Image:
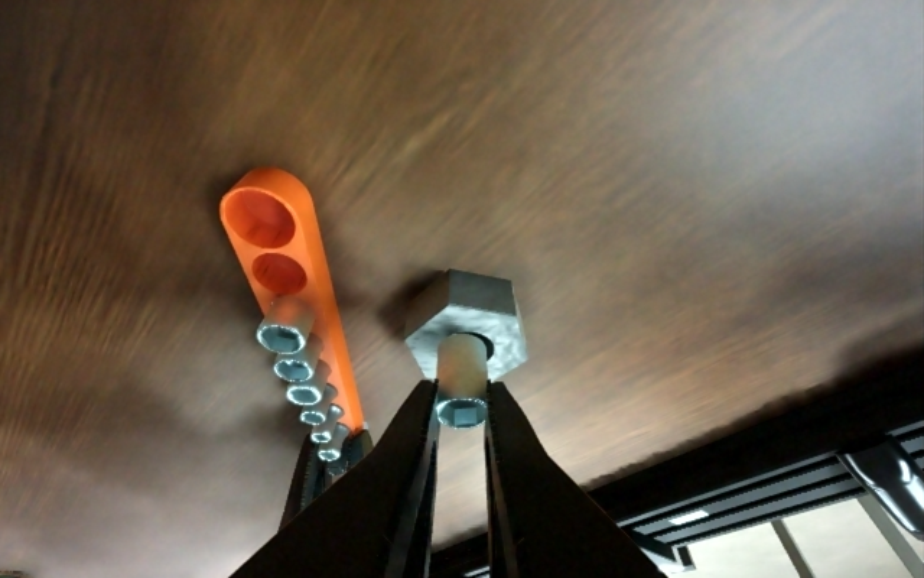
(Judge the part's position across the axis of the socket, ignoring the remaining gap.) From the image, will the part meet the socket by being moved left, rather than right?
No
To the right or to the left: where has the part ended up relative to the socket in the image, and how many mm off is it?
To the left, 1.8 mm
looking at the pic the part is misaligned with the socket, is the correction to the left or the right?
to the right
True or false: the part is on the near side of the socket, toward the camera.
True
